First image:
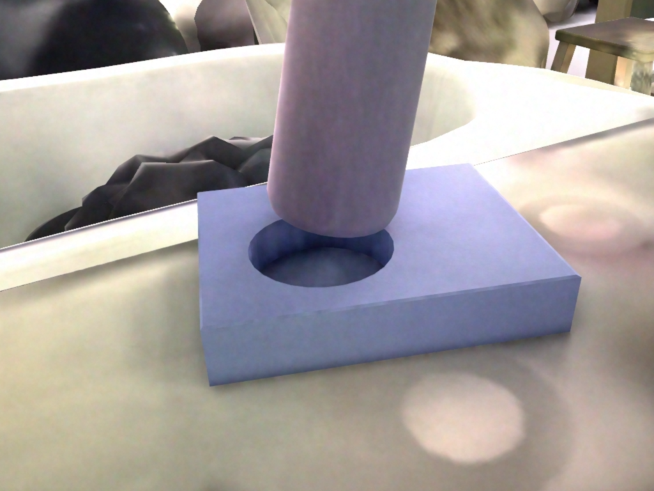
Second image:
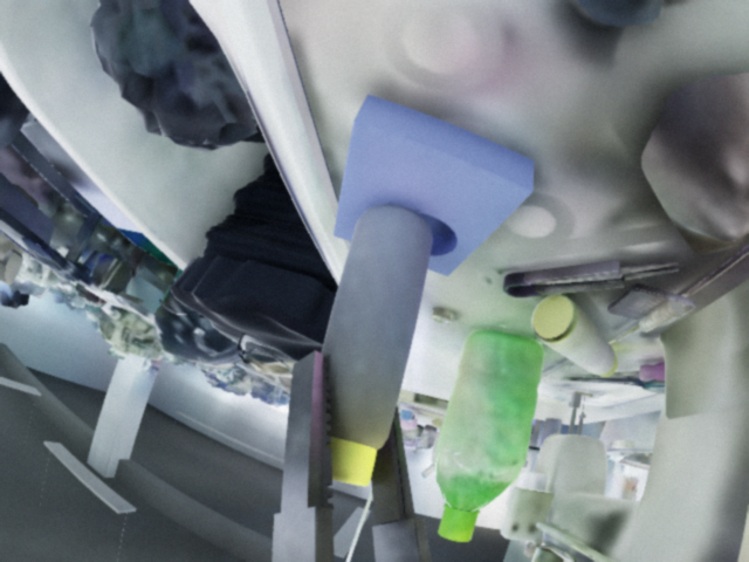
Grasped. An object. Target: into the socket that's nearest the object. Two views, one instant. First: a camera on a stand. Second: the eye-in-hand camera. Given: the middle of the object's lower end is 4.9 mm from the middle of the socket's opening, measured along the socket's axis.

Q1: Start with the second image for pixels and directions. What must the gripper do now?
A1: Swing the object's back end 3° left and 9° away from the camera, pivoting on its leading end. Shift the object 12.1 mm right and 7.0 mm away from the camera. Then slide it straight in.
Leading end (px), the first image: (331, 206)
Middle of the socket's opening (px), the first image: (320, 245)
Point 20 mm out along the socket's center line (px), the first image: (318, 179)
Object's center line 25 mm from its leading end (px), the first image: (343, 125)
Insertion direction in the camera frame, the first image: [0.03, 0.86, 0.51]
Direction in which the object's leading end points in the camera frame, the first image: [-0.13, 0.85, 0.52]
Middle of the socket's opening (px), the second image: (418, 235)
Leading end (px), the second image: (395, 229)
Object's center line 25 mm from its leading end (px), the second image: (385, 271)
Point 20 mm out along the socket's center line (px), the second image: (409, 269)
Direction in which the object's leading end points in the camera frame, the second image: [0.21, -0.83, 0.52]
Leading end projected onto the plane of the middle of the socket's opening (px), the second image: (397, 221)
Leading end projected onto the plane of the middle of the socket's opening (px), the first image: (331, 221)
